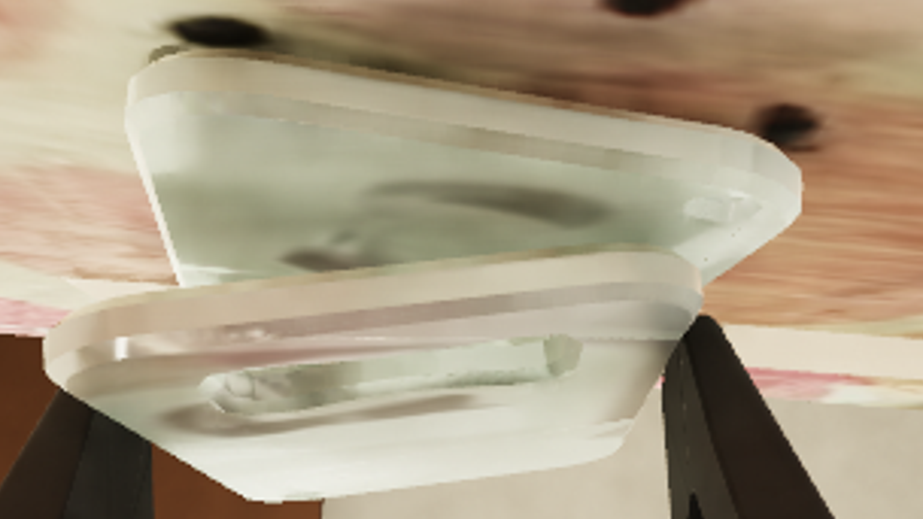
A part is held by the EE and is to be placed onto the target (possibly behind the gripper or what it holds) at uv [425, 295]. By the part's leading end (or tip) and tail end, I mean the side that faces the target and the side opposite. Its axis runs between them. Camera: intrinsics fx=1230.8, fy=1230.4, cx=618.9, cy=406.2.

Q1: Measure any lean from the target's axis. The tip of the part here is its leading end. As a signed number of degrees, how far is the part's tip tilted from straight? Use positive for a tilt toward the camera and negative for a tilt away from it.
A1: -4.1°
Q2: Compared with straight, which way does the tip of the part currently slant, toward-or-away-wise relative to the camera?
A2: Away from the camera
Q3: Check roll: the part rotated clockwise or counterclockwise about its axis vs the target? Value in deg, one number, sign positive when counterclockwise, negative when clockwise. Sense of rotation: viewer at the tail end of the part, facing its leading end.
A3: 9.2
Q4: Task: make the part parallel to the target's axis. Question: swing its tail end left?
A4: Yes
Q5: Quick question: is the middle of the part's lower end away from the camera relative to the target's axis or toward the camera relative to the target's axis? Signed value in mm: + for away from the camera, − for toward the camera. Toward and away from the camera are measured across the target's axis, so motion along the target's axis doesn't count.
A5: 6.2
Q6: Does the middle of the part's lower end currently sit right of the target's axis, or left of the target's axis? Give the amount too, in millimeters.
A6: Left, 0.4 mm
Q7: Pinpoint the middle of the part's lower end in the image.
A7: (413, 388)
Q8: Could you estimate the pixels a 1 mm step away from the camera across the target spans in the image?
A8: 2.2
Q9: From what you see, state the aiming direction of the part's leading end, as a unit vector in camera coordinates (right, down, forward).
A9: [-0.14, -0.97, 0.18]
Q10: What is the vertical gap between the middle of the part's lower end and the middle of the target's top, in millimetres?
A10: 8.4 mm
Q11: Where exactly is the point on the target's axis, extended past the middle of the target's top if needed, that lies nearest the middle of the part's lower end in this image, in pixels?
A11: (418, 379)
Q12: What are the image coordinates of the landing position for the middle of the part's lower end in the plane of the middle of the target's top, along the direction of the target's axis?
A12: (420, 307)
